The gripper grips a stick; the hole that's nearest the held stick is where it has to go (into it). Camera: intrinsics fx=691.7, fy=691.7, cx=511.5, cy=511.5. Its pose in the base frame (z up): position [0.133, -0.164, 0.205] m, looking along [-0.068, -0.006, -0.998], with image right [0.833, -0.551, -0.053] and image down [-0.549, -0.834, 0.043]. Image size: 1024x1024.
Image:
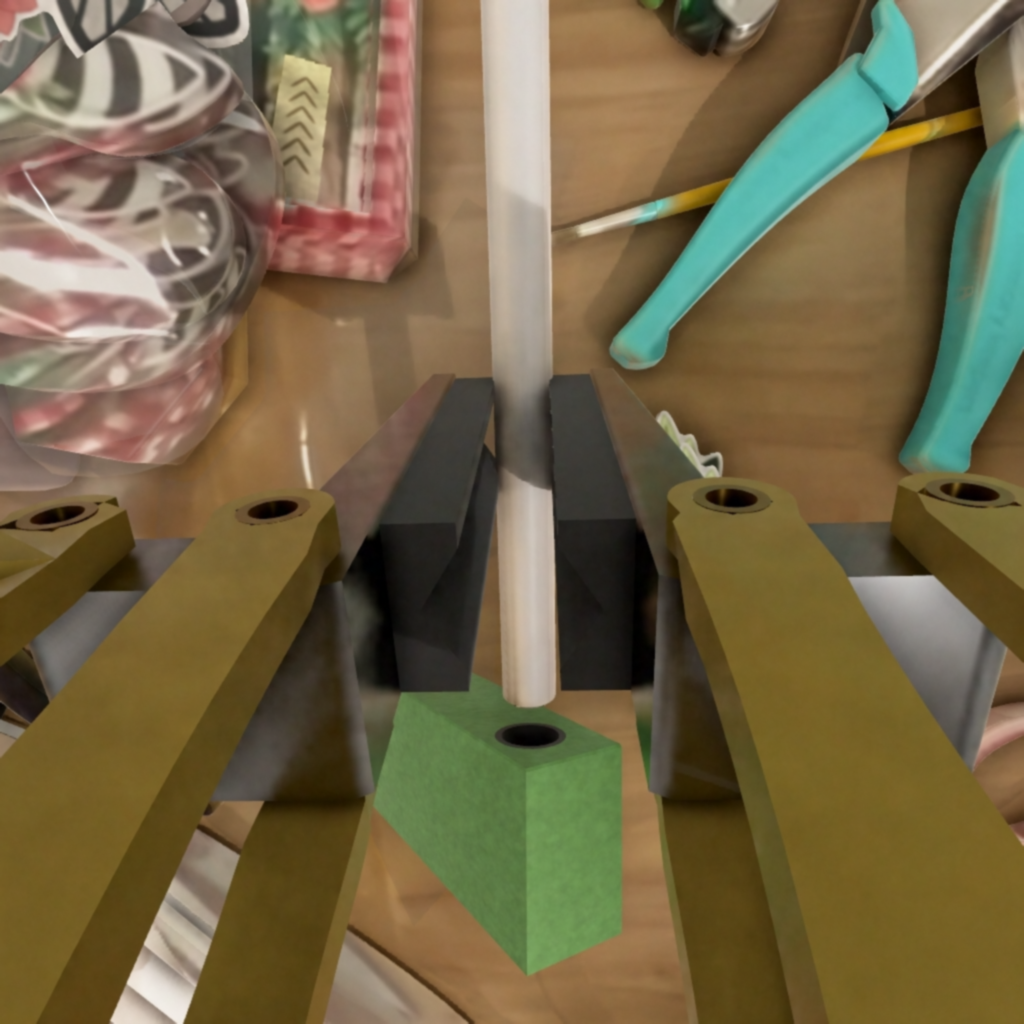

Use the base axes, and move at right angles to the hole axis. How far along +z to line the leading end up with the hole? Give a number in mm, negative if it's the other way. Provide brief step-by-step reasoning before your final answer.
Move right ≈ 0.2 mm, along [0.84, -0.55, -0.03]
Move to the far side ≈ -3.9 mm, along [-0.02, 0.02, -1.00]
z: 0.2 × -0.03 + -3.9 × -1.0 = 3.9 mm
Answer: 3.9
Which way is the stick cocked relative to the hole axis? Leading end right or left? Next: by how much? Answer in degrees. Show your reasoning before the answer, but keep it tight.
Leading end at (529, 696)
50 mm back along its center line: (524, 458)
If it were straight, that would be at (528, 454)
The difference has a component of 3.8 px left
At about 5.08 px/mm, that's 3.8 / 5.08 = 0.7 mm
Its tail end leans asin(0.7 / 50) = 1° that way, so its leading end points right
Answer: right, 1°
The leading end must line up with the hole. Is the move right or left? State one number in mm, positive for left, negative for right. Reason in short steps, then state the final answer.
Leading end at (529, 696), hole at (530, 735)
Gap along the axis ≈ 6.8 mm
Pushed straight in, it lands at (529, 728)
Its miss has a component of 0.8 px left
Scale that way ≈ 4.87 px/mm
Offset = 0.8 / 4.87 = 0.2 mm
Answer: -0.2
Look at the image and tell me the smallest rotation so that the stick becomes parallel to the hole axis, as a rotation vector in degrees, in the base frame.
[-10, 7, -1]
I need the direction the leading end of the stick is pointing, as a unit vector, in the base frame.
[-0.53, -0.82, -0.22]
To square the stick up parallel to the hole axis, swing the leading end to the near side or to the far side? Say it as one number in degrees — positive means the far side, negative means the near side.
-12
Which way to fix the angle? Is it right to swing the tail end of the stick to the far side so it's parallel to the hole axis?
yes
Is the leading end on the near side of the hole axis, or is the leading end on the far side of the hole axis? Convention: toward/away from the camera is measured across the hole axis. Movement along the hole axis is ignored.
far side
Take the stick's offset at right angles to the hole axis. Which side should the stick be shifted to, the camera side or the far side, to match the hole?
The camera side, 3.9 mm.
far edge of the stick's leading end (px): (529, 683)
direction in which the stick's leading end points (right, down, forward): [0.03, 0.97, 0.26]
